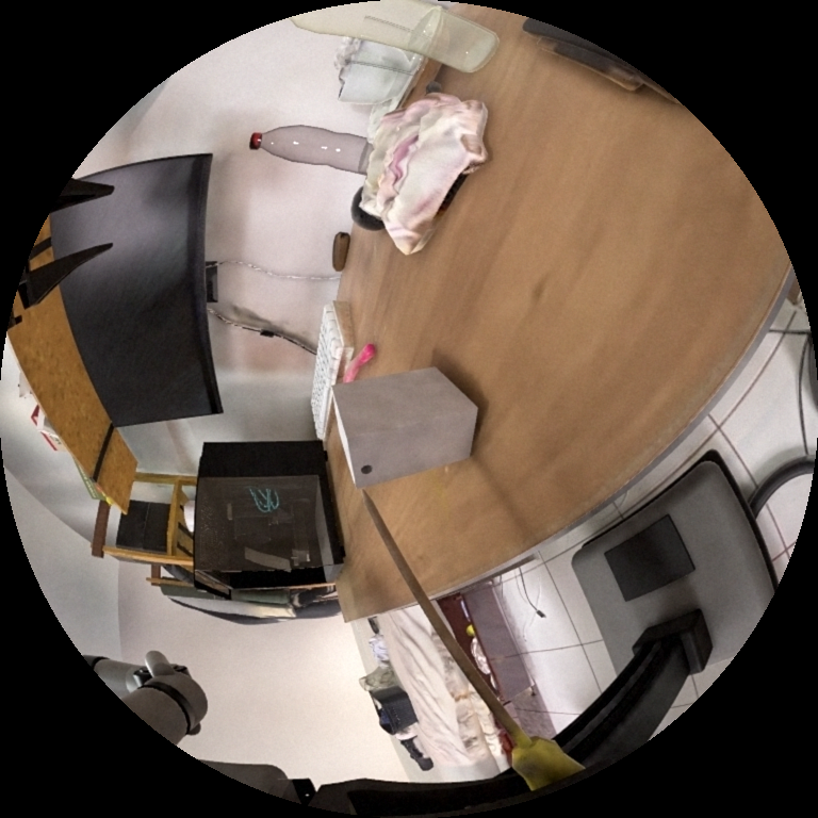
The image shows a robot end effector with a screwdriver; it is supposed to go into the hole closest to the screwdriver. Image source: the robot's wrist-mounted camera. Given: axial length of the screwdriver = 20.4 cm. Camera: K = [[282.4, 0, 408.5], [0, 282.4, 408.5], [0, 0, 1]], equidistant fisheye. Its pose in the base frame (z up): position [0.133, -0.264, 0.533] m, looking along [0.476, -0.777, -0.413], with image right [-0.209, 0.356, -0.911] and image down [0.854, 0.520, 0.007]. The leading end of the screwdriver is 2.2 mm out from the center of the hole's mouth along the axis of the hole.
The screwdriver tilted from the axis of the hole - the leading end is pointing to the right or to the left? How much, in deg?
6° left
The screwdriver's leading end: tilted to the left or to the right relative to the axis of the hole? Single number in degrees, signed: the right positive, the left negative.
-6
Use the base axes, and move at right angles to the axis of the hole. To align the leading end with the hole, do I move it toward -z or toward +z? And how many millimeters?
1 mm -z
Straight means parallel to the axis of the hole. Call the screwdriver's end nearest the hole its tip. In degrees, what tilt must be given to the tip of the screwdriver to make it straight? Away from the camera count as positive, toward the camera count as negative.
+5°
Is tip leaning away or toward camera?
toward
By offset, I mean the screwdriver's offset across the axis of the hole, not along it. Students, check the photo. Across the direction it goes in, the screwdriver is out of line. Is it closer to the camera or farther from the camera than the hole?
Farther
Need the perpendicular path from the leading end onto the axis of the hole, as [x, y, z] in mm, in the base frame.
[-10.6, 0.0, -1.3]
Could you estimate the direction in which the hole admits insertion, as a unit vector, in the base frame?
[0.00, -1.00, 0.00]
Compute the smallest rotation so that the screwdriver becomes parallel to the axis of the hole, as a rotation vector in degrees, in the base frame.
[8, 0, 3]
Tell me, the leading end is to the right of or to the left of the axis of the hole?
Left
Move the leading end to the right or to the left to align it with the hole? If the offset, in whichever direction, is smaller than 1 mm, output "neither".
Right
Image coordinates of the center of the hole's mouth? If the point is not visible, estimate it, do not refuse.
(366, 469)
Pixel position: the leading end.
(362, 490)
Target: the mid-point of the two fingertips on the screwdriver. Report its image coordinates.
(592, 768)
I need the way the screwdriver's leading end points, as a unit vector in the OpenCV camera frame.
[-0.47, -0.55, 0.69]
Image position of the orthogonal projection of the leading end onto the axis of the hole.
(368, 473)
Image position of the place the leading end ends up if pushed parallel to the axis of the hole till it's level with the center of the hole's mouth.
(361, 486)
